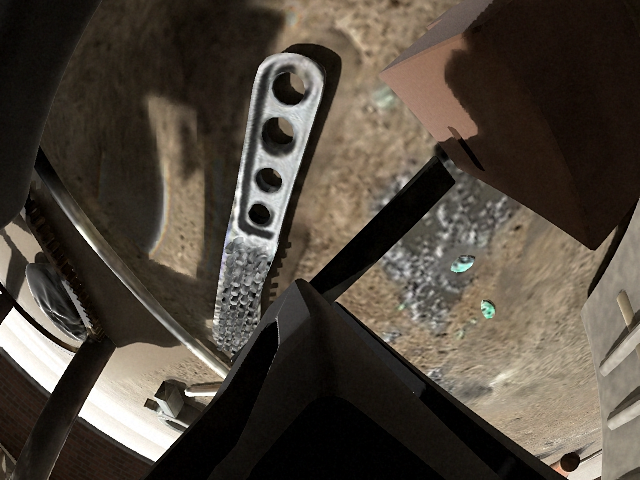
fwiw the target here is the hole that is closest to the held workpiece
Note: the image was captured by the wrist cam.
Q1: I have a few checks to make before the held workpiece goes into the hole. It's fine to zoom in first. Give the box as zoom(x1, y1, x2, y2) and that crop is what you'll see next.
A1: zoom(330, 60, 580, 310)
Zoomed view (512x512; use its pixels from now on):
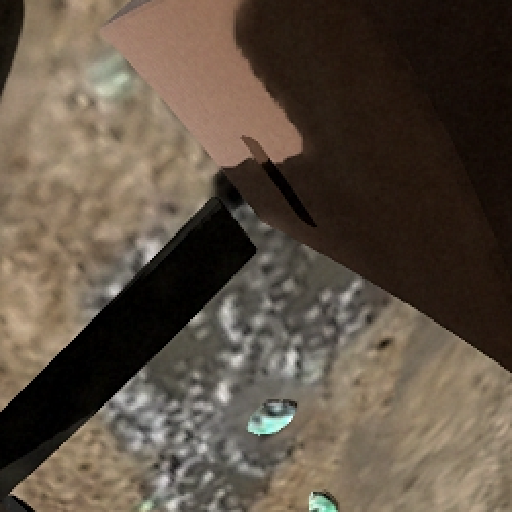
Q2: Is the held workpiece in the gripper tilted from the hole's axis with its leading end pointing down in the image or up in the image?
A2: Up
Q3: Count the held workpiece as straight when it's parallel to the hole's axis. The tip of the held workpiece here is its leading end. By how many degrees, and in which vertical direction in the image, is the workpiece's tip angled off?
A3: 3° up
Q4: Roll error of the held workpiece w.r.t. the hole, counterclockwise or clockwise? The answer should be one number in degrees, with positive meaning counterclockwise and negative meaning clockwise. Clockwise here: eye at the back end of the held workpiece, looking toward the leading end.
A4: -16
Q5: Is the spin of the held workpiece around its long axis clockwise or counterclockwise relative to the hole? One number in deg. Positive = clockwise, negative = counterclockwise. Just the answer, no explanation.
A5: 16
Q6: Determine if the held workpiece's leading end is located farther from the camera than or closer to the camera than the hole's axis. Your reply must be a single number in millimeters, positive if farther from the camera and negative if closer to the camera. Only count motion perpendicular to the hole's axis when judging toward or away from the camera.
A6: 0.0
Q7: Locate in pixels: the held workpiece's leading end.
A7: [237, 223]
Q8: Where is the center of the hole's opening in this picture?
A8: [280, 182]
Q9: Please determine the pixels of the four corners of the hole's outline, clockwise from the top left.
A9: [237, 134], [255, 138], [320, 230], [300, 221]
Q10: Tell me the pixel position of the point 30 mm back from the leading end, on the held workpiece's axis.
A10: [66, 395]
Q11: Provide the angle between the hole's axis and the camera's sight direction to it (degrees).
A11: 75 deg
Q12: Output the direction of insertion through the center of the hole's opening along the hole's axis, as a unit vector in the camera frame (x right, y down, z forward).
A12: [0.70, -0.65, -0.30]
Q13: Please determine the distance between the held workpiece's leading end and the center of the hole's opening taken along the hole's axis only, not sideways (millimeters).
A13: 7.6 mm
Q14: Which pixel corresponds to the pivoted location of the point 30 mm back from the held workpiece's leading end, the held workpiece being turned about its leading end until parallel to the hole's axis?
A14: [57, 385]
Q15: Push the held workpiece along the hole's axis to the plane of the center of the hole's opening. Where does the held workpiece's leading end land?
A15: [280, 182]
